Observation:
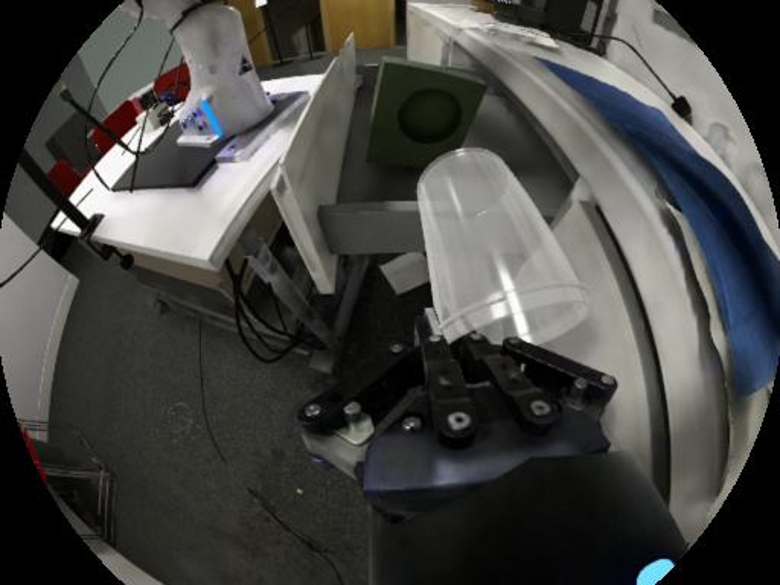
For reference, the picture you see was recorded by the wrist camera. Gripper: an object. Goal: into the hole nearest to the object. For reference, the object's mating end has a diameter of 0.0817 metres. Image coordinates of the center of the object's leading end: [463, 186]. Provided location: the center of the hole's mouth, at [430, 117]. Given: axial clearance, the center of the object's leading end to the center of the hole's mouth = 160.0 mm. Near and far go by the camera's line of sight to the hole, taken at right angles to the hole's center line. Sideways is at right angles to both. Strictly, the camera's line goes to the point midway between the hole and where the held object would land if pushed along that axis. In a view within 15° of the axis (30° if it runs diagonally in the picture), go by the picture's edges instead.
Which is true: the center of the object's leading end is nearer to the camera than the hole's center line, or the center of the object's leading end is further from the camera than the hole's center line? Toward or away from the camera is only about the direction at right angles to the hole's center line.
nearer
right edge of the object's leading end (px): [507, 170]
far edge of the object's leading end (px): [475, 214]
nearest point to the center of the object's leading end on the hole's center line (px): [468, 199]
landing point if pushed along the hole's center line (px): [425, 106]
